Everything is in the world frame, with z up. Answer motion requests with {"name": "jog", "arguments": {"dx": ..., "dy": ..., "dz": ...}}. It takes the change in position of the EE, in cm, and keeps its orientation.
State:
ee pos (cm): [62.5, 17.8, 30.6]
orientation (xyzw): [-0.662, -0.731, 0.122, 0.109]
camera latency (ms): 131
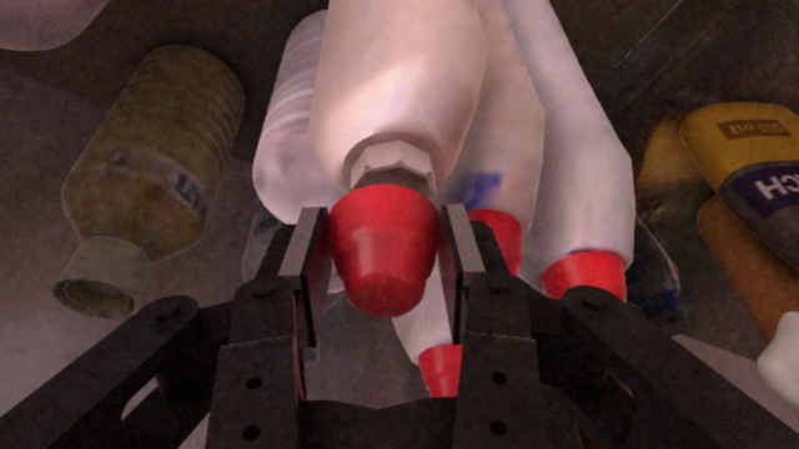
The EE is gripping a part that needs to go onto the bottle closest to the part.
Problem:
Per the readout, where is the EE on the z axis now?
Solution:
30.6 cm
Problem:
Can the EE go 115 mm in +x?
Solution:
{"name": "jog", "arguments": {"dx": 11.5, "dy": 0.0, "dz": 0.0}}
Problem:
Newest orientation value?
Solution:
[-0.662, -0.731, 0.122, 0.109]
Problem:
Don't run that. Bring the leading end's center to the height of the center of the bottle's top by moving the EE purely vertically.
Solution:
{"name": "jog", "arguments": {"dx": 0.0, "dy": 0.0, "dz": -1.3}}
